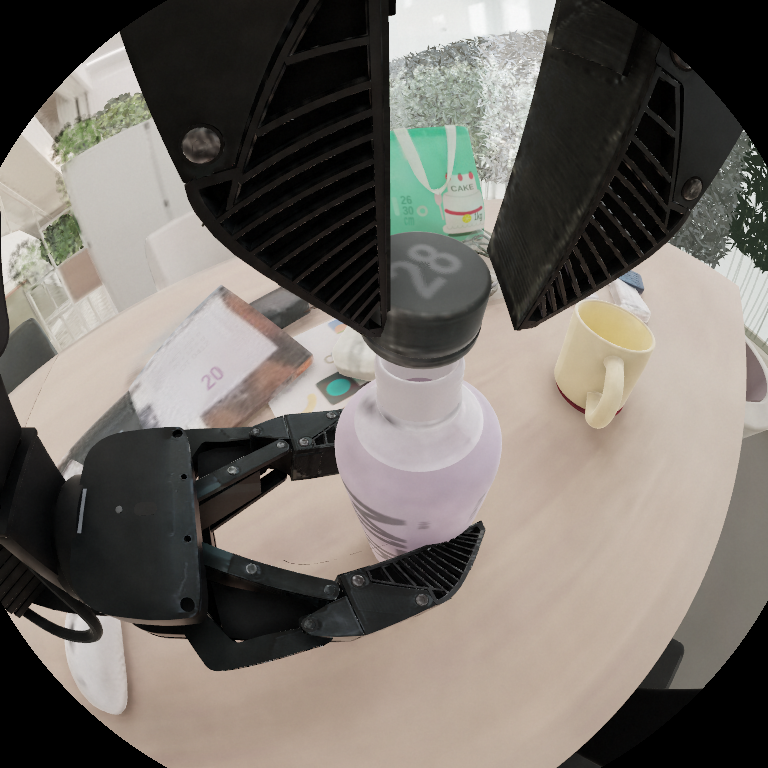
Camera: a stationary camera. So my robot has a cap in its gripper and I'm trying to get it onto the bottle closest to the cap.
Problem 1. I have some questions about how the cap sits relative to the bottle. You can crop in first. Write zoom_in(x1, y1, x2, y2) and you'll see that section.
zoom_in(320, 230, 510, 420)
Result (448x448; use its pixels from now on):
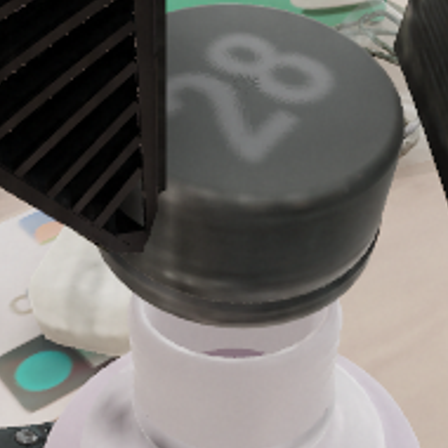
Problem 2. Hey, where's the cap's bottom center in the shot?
[233, 209]
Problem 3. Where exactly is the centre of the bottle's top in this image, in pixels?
[234, 292]
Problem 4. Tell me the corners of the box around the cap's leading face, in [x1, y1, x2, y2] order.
[89, 115, 374, 331]
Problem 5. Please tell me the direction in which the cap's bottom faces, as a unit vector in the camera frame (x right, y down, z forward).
[0.02, 0.48, 0.88]
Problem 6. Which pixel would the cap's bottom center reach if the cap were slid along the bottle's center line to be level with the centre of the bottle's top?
[234, 289]
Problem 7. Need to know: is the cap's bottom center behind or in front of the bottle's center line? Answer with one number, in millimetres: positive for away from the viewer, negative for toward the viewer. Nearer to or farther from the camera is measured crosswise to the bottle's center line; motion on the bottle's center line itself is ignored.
1
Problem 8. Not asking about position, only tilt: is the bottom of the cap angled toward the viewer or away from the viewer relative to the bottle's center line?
Away
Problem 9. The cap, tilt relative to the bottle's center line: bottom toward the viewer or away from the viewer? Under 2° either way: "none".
Away
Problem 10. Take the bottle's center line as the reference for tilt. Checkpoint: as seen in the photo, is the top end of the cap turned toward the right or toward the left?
right
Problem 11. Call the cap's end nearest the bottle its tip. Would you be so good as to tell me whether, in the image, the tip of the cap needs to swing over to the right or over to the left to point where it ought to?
It needs to swing 4° over to the right.
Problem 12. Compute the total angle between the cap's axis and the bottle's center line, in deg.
16°
